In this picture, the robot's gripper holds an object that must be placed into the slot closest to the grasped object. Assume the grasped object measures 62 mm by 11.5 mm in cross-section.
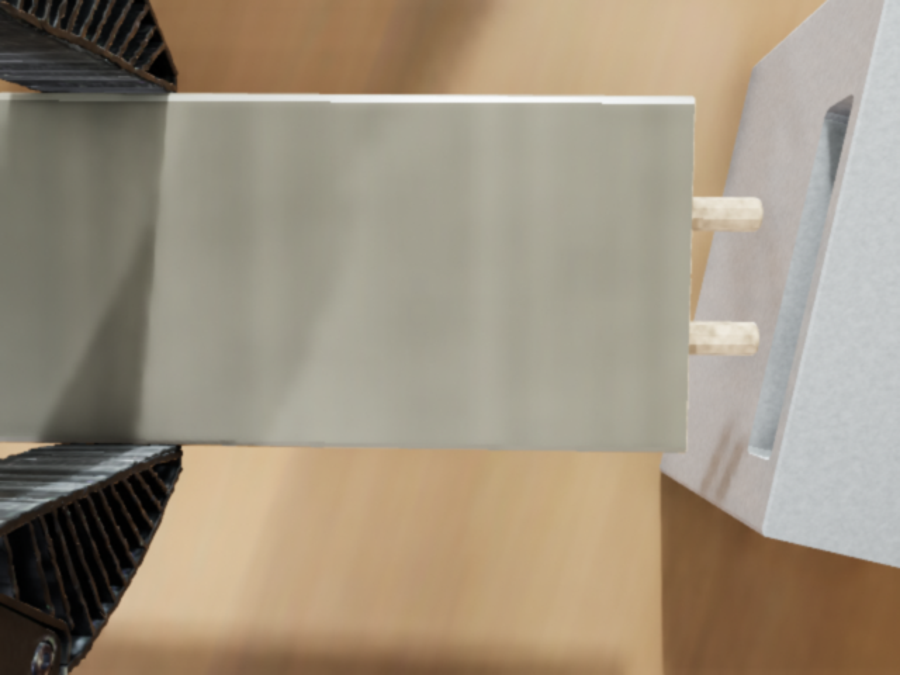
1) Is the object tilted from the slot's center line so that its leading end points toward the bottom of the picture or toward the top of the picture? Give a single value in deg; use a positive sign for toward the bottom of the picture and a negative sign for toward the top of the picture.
-12.5

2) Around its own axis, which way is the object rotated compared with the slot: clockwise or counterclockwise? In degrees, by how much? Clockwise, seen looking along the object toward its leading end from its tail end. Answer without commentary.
3.9 degrees clockwise

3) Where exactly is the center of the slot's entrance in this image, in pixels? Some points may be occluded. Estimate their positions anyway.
[799, 278]

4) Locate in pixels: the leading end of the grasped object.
[758, 277]

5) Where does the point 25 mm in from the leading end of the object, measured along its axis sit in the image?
[616, 275]

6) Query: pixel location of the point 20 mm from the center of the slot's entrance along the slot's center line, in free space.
[689, 253]

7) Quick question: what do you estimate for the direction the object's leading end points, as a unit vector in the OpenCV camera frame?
[1.00, 0.01, -0.03]

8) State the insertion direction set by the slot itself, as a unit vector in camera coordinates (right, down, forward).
[0.97, 0.23, 0.00]

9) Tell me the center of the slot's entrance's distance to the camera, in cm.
19.9 cm
